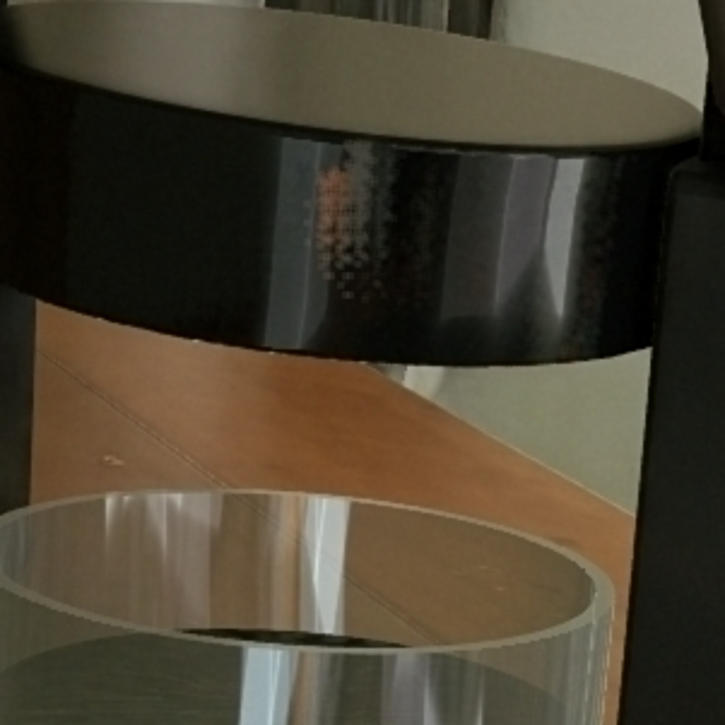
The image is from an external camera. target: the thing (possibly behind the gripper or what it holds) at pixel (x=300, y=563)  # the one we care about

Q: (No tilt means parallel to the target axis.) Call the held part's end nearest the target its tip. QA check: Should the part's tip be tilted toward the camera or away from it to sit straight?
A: The tip should be tilted 4° toward the camera.

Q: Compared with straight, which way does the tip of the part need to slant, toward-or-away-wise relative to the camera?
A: Toward the camera

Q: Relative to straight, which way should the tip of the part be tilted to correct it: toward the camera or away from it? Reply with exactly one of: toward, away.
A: toward
